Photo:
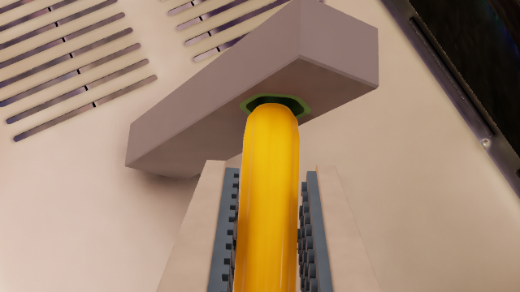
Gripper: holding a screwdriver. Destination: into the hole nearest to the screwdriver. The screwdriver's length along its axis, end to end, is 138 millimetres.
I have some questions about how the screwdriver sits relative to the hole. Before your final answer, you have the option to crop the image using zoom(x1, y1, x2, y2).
zoom(170, 32, 430, 292)
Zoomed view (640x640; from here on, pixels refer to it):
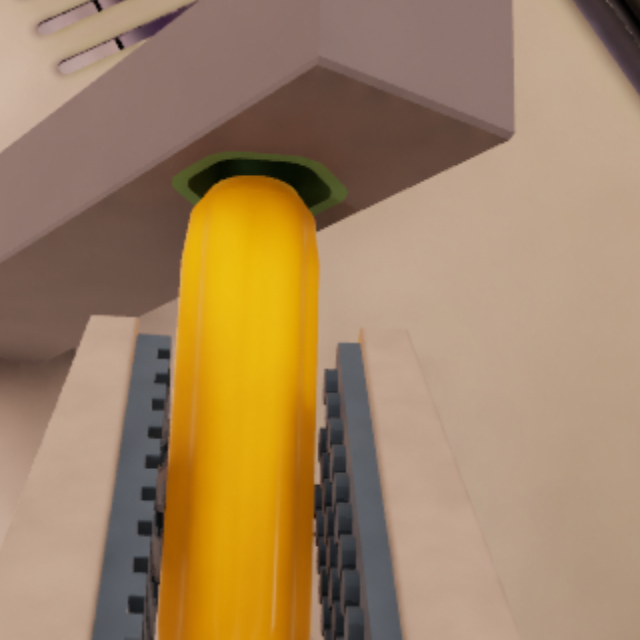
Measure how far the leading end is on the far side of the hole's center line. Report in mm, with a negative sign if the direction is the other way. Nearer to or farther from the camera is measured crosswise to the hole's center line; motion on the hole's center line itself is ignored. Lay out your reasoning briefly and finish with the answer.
Leading end at x=254, y=192, hole at x=259, y=188
Gap along the axis ≈ 0.4 mm
Pushed straight in, it lands at x=254, y=189
Its miss has a component of 0.8 px to the far side
Scale that way ≈ 4.07 px/mm
Offset = 0.8 / 4.07 = 0.2 mm
Final answer: +0.2
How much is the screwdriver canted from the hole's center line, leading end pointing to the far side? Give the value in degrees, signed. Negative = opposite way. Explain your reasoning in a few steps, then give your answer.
Leading end at x=254, y=192
30 mm back along its center line: x=239, y=478
If it were straight, that would be at x=238, y=484
The difference has a component of 5.3 px to the near side
At about 2.39 px/mm, that's 5.3 / 2.39 = 2.2 mm
Its rear end leans asin(2.2 / 30) = 4° that way, so its leading end points to the far side
Final answer: +4
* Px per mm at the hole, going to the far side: 4.1
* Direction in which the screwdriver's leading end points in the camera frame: [0.05, -0.91, 0.42]
